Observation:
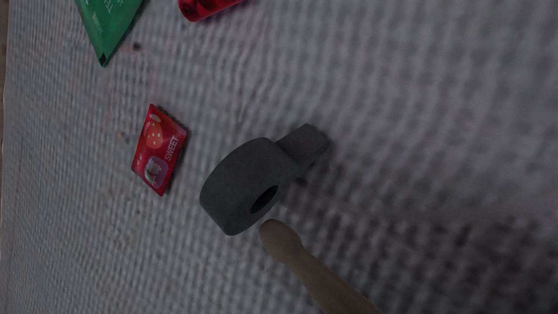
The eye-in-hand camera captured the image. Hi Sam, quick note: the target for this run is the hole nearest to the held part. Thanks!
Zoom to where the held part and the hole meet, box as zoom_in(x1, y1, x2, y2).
zoom_in(200, 150, 360, 310)
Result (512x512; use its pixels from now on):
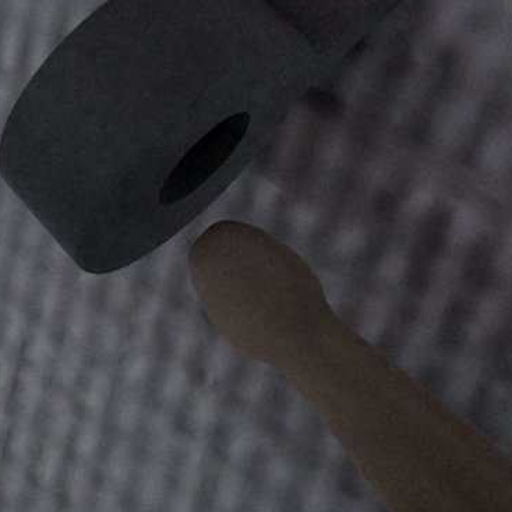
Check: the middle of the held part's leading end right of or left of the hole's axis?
left
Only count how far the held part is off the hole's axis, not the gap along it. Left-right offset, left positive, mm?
6.9 mm
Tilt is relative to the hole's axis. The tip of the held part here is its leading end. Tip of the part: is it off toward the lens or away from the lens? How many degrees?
Toward the lens, 4°
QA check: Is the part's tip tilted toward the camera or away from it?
The tip is tilted 4° toward the camera.
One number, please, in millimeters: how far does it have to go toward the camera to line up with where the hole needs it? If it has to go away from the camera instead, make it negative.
+6.0 mm
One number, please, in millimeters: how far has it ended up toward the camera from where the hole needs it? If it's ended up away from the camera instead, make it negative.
-6.0 mm
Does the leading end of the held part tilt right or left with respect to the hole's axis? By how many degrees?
1 degree left
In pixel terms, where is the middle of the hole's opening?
(205, 158)
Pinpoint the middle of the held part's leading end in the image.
(201, 234)
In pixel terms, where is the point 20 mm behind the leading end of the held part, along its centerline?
(317, 352)
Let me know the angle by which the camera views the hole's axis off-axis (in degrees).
74
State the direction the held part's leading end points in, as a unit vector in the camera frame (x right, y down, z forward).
[-0.72, -0.64, 0.28]
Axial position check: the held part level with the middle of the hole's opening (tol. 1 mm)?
no
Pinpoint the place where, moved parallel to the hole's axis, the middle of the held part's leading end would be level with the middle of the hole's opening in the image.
(175, 207)
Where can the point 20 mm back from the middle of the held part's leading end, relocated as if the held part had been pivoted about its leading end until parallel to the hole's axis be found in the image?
(316, 354)
